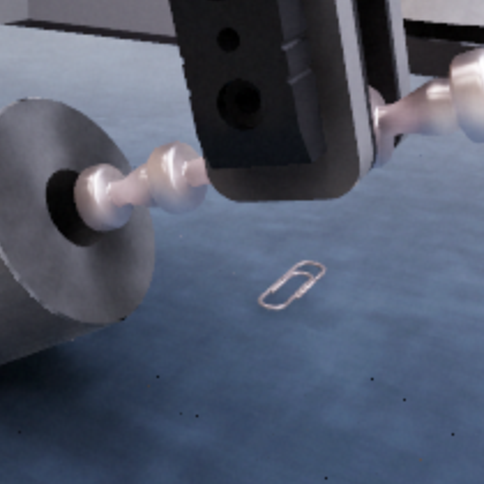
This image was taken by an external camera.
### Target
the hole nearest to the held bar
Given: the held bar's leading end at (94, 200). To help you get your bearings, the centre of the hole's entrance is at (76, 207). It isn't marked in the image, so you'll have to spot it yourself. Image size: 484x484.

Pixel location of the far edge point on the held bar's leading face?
(113, 191)
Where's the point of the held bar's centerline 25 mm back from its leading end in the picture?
(213, 168)
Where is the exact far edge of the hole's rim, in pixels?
(99, 196)
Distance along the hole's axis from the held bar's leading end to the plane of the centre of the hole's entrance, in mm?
2.3 mm
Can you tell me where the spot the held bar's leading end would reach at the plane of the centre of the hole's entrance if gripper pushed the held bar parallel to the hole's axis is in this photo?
(85, 204)
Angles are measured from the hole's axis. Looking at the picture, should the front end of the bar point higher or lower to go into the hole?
lower
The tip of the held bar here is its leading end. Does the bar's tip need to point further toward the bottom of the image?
Yes
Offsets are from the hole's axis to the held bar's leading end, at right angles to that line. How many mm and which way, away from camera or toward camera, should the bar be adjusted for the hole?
2.7 mm toward the camera.
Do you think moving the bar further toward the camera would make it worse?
No
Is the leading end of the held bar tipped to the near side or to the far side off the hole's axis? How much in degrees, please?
2.9° to the far side
